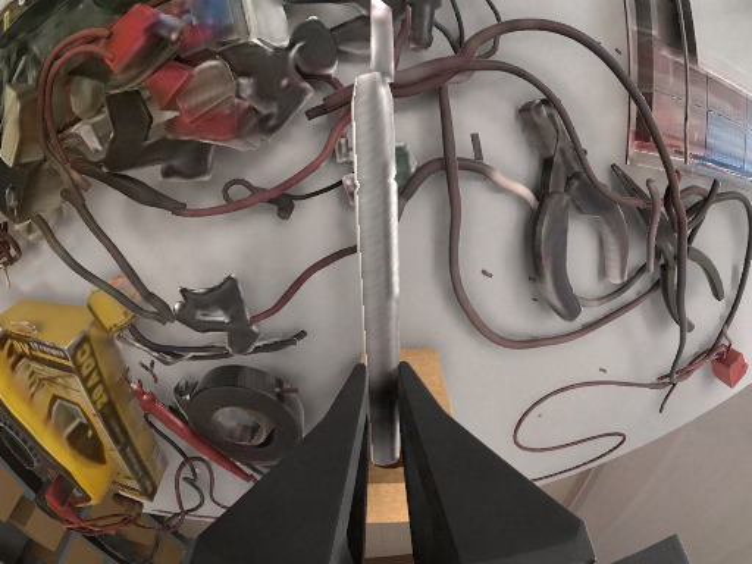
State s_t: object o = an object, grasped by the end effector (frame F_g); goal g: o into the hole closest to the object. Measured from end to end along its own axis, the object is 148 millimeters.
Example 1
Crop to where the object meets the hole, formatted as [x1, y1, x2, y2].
[310, 360, 460, 510]
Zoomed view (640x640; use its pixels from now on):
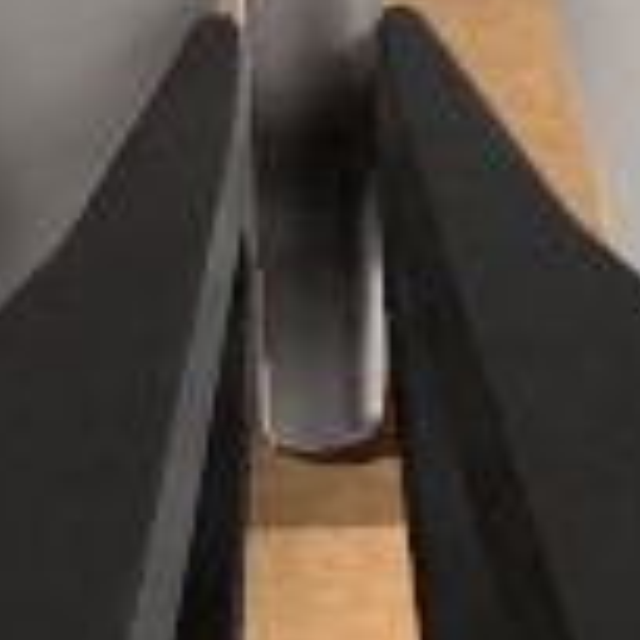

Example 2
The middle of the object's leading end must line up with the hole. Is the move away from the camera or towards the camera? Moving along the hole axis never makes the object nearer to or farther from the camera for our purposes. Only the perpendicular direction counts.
Away

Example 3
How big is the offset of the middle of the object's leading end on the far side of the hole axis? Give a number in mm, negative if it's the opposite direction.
-3

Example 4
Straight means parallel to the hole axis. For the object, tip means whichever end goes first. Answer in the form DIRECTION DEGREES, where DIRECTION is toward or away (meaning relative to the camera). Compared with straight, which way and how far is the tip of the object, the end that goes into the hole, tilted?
toward 3

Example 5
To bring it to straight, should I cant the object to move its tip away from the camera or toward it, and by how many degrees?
Tip away from the camera, 3°

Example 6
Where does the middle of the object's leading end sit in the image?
(319, 434)

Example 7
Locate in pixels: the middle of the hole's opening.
(342, 422)

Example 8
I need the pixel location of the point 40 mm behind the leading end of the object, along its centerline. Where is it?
(307, 93)

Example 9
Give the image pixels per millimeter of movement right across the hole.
11.0

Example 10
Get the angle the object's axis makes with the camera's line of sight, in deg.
38°

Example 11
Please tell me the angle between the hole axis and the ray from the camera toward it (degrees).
36°

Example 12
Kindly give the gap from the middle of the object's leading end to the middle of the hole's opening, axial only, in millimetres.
2 mm

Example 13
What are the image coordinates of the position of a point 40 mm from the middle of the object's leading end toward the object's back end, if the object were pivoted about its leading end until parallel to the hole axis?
(312, 109)

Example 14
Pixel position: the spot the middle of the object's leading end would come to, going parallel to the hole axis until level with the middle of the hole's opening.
(319, 449)

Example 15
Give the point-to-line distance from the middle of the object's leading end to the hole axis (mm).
4 mm
